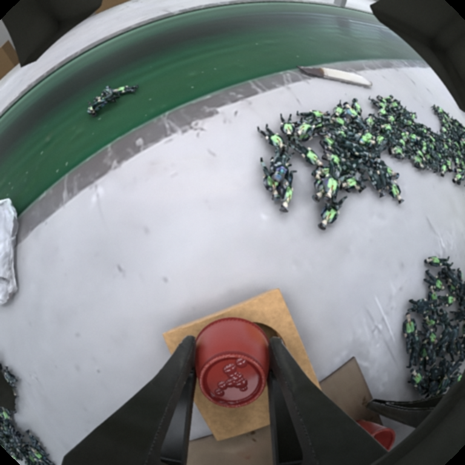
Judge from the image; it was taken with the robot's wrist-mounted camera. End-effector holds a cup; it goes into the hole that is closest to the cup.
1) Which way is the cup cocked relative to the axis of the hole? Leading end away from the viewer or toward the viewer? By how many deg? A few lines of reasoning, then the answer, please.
If it were straight, the cup would be seen about 16° from end-on
It's seen about 22° from end-on
Its rear end leans 22 - 16 = 6° away from the viewer, so its leading end points toward the viewer
Final answer: toward, 6°

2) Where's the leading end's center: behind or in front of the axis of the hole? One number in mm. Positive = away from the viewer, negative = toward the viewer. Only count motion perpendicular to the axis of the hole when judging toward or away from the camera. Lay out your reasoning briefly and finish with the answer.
Leading end at [232, 352], hole at [250, 357]
Gap along the axis ≈ 5.4 mm
Pushed straight in, it lands at [231, 350]
Its miss has a component of 10.6 px toward the viewer
Scale that way ≈ 1.74 px/mm
Offset = 10.6 / 1.74 = 6.1 mm
Final answer: -6.1
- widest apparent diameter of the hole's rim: 76 px
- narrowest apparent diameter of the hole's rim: 68 px
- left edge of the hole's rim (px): [212, 363]
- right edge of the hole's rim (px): [286, 349]
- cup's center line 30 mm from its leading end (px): [232, 381]
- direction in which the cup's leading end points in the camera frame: [-0.01, 0.17, 0.99]
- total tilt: 7°
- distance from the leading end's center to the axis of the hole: 10.6 mm
